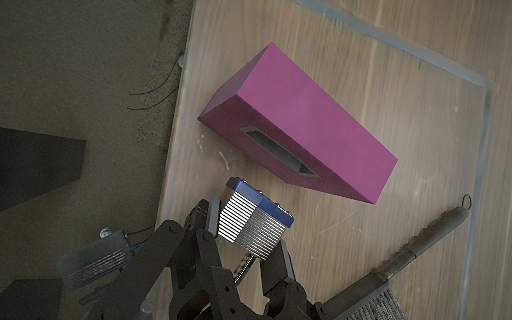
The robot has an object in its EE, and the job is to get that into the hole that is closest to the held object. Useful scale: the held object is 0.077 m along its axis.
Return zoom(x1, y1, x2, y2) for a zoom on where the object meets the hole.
zoom(160, 70, 380, 290)
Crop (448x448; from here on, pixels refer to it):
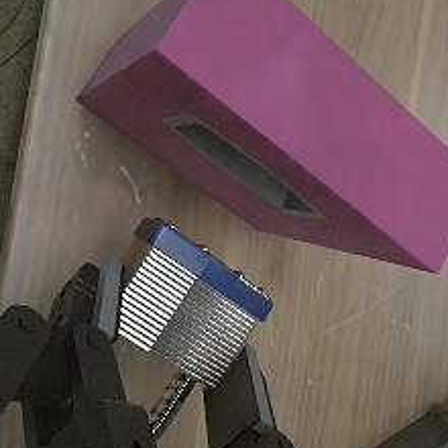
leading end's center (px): (213,253)
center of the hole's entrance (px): (244,169)
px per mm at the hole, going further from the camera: 0.7
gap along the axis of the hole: 31.7 mm
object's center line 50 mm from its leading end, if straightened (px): (136,382)
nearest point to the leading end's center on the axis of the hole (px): (198,244)
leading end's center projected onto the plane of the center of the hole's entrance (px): (259,178)

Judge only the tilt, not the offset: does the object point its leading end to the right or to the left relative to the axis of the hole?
right

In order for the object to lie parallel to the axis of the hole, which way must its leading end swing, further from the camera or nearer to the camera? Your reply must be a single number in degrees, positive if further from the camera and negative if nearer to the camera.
1

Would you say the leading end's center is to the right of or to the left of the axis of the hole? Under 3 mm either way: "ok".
right

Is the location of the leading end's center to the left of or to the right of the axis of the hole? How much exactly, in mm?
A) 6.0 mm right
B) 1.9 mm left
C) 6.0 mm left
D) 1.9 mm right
A
